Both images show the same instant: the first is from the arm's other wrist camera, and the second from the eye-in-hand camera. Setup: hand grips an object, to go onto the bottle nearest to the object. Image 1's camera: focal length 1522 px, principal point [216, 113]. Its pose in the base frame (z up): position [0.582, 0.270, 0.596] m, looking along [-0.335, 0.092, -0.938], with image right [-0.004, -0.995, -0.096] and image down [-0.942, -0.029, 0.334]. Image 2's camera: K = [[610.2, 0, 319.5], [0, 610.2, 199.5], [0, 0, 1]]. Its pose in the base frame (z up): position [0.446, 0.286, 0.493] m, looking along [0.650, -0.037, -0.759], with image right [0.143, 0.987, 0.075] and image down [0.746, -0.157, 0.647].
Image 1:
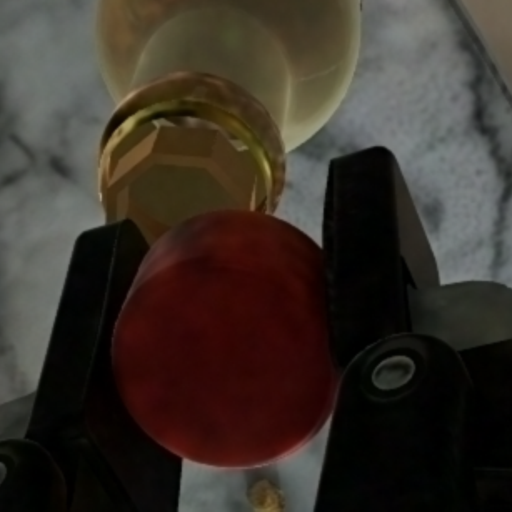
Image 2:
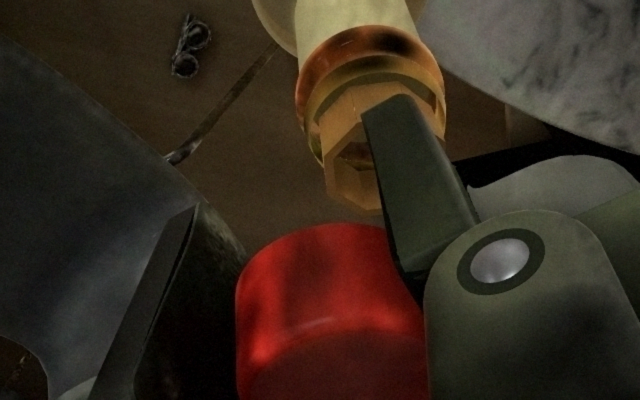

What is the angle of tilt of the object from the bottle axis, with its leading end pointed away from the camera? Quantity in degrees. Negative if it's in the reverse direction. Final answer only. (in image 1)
1
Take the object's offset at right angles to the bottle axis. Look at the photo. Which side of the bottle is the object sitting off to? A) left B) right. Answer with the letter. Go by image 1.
B
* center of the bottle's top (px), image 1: [177, 222]
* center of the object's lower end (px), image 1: [240, 310]
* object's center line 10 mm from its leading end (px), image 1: [229, 351]
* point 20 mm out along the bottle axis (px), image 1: [156, 292]
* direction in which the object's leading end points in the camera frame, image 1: [0.12, -0.31, 0.94]
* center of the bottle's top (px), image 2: [385, 169]
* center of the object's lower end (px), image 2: [334, 293]
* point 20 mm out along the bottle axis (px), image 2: [409, 265]
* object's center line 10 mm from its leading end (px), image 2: [346, 362]
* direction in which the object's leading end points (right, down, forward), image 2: [-0.11, -0.66, 0.74]
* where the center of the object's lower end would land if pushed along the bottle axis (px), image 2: [320, 178]
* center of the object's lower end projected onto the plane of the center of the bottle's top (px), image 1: [255, 227]
